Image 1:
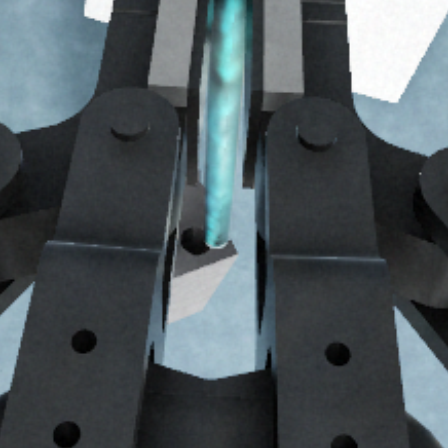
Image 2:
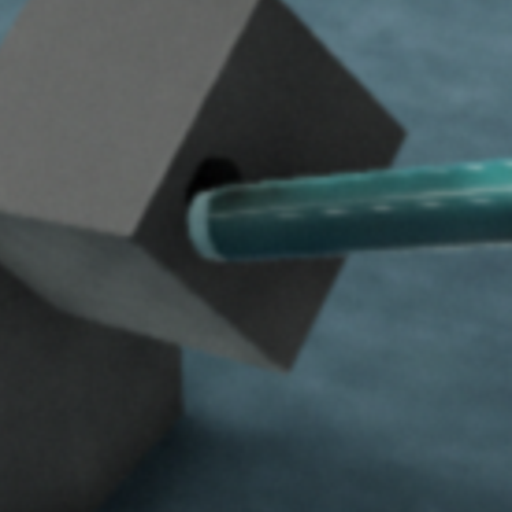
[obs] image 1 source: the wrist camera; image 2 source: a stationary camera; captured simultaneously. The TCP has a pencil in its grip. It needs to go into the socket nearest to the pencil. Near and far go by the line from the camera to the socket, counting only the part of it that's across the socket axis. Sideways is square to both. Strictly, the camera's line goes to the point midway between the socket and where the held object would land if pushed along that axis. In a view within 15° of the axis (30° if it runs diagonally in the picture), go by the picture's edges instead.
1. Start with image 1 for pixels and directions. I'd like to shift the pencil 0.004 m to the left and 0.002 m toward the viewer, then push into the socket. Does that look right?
Not yet. Swing the pencil's back end 11° to the right and 11° away from the viewer, pivoting on its leading end. Then make that move, and slide it straight in.
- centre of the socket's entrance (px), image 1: x=195, y=240
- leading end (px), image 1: x=215, y=237
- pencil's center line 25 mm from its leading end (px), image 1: x=218, y=196
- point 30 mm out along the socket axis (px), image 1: x=228, y=183
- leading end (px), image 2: x=203, y=225
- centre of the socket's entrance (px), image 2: x=216, y=195
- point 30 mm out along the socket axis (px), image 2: x=491, y=238
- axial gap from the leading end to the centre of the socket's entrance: 0.002 m
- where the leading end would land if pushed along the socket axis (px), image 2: x=185, y=222
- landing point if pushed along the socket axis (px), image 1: x=213, y=241
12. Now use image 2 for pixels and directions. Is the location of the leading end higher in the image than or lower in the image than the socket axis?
lower
